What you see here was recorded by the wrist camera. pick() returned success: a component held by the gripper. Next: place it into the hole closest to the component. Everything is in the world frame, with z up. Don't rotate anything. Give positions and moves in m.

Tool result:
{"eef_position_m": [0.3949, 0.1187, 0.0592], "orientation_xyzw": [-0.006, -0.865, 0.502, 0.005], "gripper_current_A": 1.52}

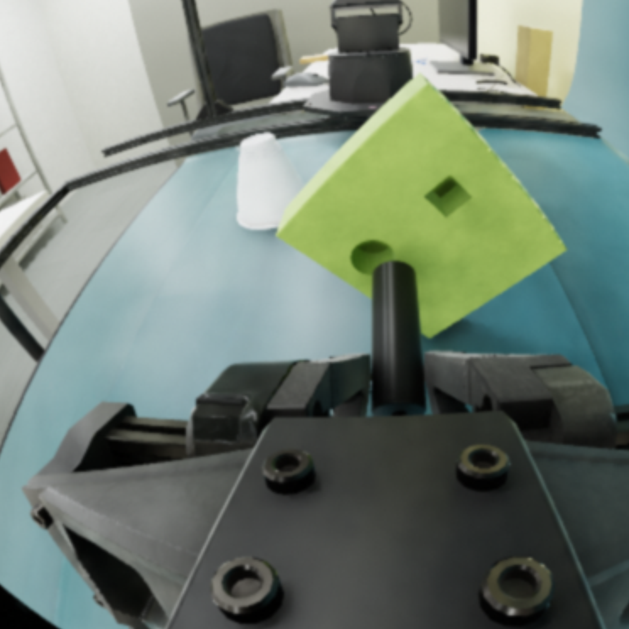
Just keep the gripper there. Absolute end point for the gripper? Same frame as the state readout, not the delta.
[0.3949, 0.1187, 0.0592]
